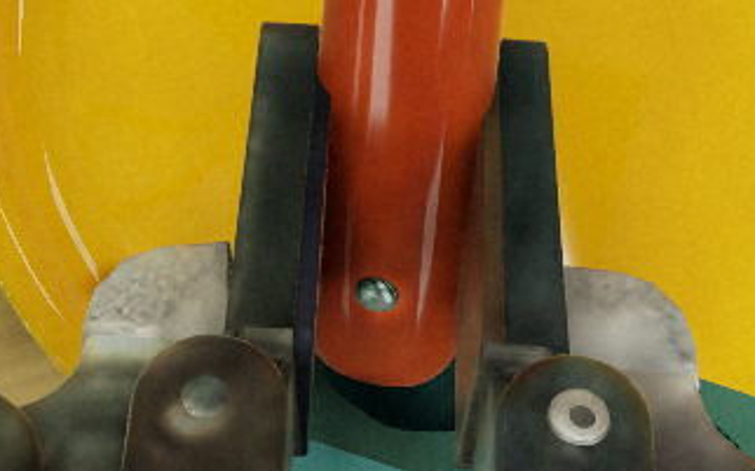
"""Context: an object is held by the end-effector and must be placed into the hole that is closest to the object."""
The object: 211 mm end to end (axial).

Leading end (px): (379, 368)
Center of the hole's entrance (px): (404, 373)
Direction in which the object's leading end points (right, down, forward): [-0.05, 0.77, 0.63]
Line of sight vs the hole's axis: 39°
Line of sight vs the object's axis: 45°
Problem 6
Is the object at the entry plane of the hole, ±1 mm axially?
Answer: Yes
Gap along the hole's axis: 0 mm
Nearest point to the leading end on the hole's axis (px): (405, 371)
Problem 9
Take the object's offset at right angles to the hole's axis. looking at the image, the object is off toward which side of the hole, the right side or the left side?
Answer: the left side
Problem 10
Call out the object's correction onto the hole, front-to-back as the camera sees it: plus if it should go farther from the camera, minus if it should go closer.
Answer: +1 mm
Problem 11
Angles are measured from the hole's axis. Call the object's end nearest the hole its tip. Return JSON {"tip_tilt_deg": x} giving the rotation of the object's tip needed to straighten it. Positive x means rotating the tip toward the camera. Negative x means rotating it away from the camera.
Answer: {"tip_tilt_deg": -4}
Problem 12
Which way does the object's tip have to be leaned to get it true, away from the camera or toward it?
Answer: Away
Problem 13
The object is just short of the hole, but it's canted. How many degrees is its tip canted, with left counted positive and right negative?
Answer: -12°
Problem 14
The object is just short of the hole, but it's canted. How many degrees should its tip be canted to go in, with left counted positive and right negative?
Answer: +12°
